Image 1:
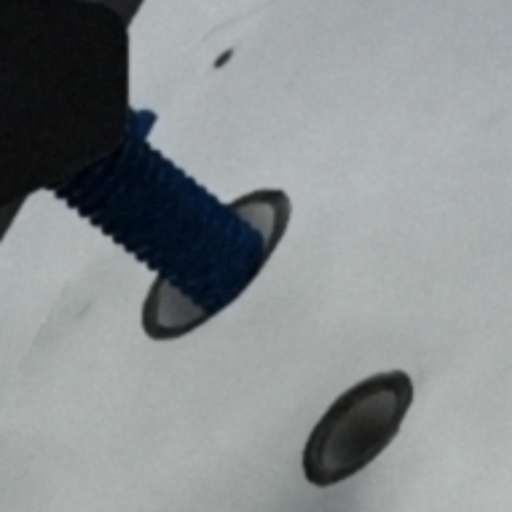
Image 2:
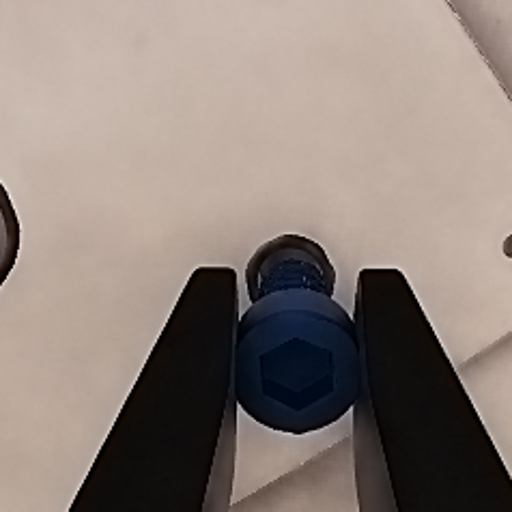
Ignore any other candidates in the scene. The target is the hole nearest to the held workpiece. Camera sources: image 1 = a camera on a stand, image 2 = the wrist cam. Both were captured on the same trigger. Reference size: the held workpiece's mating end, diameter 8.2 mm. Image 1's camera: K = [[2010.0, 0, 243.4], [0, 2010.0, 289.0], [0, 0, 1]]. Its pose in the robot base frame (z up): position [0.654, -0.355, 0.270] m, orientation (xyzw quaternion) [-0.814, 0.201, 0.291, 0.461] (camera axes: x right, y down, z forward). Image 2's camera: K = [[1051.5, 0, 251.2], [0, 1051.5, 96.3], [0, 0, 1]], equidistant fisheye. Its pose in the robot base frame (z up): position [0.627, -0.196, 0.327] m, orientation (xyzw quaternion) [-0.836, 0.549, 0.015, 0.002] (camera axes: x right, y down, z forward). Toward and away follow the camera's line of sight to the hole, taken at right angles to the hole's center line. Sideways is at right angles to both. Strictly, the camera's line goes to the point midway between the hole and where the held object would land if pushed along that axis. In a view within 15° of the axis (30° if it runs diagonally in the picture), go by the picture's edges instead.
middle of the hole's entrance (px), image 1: [356, 426]
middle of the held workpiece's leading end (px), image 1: [233, 273]
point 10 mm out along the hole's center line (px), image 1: [282, 356]
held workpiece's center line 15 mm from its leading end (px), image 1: [101, 169]
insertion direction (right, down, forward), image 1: [0.66, 0.63, 0.40]
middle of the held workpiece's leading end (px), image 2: [293, 290]
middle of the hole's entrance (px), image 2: [290, 280]
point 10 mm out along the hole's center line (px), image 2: [290, 294]
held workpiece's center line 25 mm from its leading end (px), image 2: [296, 363]
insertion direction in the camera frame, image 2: [0.03, -0.01, 1.00]
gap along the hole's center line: 18.7 mm
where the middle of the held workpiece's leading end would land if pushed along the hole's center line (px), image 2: [291, 264]
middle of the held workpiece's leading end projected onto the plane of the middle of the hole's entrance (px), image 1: [373, 407]
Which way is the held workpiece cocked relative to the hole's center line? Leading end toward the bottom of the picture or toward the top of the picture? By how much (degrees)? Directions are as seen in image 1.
up, 5°
